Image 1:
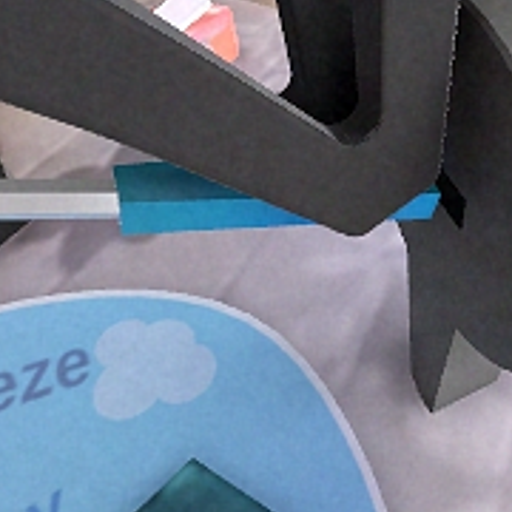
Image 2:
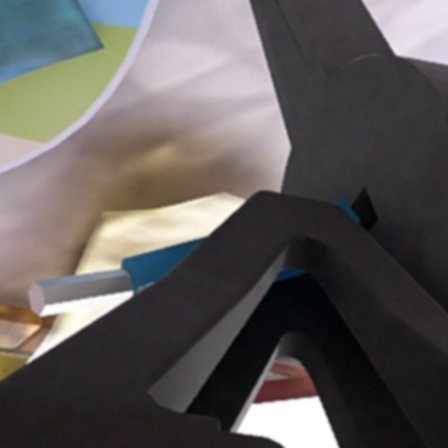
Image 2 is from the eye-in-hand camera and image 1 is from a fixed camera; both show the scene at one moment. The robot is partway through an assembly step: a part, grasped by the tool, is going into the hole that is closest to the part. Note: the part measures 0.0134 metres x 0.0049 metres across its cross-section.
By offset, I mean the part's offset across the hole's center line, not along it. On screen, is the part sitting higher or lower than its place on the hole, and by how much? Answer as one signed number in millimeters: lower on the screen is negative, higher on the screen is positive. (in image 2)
-1 mm
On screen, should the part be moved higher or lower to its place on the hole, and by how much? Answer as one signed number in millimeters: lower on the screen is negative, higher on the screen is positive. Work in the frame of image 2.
+1 mm
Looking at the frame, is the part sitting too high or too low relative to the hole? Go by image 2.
Too low
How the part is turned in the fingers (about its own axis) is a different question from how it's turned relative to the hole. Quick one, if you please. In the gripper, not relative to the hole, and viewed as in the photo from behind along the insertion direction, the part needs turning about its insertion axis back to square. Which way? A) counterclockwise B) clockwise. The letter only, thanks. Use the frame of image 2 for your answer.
A
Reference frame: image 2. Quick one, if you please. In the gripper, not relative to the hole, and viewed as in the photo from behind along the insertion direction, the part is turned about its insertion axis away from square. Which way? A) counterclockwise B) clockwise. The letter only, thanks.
B
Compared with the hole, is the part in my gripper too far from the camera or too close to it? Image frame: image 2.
It's too close to the camera.
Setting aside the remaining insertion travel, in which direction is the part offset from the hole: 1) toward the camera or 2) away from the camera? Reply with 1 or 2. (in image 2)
1
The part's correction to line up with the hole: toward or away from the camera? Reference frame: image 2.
Away
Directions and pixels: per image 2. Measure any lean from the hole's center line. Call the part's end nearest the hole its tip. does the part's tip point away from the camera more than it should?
yes
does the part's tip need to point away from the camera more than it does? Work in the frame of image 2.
no
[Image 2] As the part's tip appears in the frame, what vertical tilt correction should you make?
Tip tilted down
